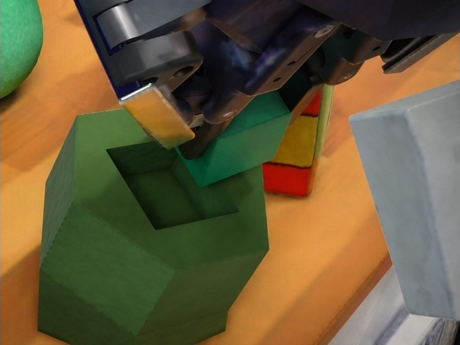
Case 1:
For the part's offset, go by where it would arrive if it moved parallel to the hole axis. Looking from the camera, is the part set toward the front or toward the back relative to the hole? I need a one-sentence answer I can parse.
It is set toward the back.

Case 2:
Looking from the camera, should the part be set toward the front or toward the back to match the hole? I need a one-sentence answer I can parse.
It should be set toward the front.

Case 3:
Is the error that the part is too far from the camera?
Yes

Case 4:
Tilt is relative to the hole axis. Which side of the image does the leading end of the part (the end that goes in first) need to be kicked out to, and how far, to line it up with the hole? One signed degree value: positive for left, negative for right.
6°

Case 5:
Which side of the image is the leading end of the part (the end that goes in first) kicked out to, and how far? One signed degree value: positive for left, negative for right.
-6°

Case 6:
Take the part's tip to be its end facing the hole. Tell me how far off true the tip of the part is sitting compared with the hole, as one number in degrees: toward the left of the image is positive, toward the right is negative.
-6°

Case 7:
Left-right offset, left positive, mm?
-5.5 mm

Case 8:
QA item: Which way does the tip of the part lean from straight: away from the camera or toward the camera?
The tip leans 15° away from the camera.
